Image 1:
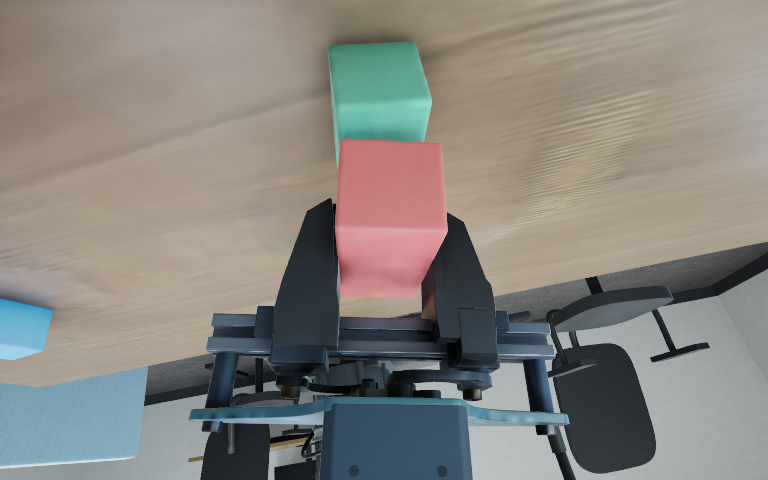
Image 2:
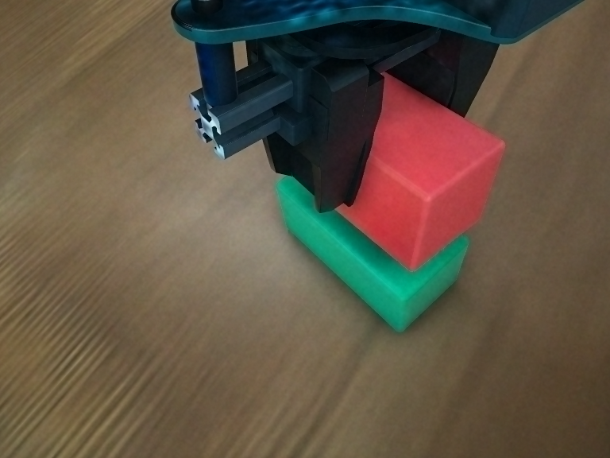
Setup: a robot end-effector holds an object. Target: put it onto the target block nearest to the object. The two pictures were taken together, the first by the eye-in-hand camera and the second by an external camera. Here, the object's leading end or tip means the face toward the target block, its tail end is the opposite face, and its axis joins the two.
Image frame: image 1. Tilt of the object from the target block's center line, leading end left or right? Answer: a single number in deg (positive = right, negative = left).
9
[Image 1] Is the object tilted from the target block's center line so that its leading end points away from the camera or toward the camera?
toward
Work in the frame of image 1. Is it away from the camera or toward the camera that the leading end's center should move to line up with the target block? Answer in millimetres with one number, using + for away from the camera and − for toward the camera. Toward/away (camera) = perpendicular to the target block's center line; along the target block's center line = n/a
0.6
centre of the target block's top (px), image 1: (380, 167)
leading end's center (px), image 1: (383, 193)
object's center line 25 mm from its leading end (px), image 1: (383, 259)
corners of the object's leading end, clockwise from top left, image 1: (339, 135), (442, 140), (412, 232), (343, 229)
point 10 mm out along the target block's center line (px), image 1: (385, 189)
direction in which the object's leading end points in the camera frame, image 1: [0.00, -0.91, 0.41]
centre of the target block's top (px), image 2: (367, 209)
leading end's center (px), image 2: (369, 187)
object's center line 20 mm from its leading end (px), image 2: (374, 137)
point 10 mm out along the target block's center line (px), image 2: (366, 191)
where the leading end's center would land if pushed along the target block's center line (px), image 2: (369, 208)
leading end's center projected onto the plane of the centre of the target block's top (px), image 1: (378, 167)
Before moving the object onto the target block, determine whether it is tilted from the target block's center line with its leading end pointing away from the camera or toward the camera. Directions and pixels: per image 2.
toward
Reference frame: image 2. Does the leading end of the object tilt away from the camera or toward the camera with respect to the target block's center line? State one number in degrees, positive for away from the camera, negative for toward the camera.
-9
